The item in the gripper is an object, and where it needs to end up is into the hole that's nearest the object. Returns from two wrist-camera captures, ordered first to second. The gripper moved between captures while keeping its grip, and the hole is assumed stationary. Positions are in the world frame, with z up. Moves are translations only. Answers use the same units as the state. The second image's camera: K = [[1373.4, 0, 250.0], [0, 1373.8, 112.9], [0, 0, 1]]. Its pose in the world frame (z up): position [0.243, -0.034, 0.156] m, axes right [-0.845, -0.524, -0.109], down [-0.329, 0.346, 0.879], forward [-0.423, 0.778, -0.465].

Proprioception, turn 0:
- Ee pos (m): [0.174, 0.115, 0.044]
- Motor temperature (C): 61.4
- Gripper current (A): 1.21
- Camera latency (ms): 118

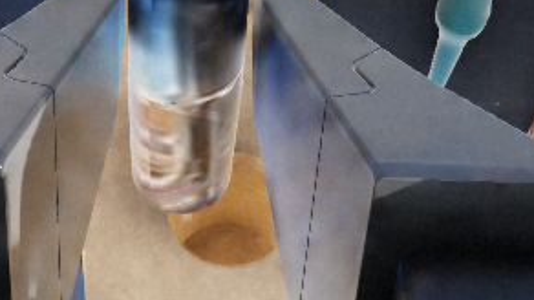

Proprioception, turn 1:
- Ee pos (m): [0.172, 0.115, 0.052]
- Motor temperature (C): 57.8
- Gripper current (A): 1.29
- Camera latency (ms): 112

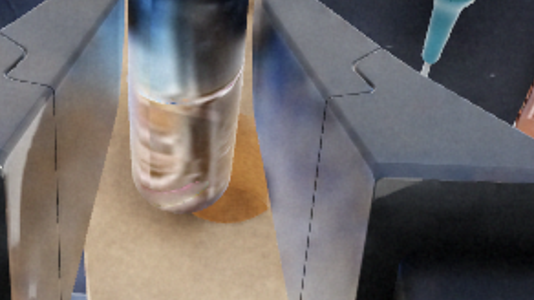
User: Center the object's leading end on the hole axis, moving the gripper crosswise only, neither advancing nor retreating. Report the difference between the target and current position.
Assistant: [-0.007, -0.004, -0.003]
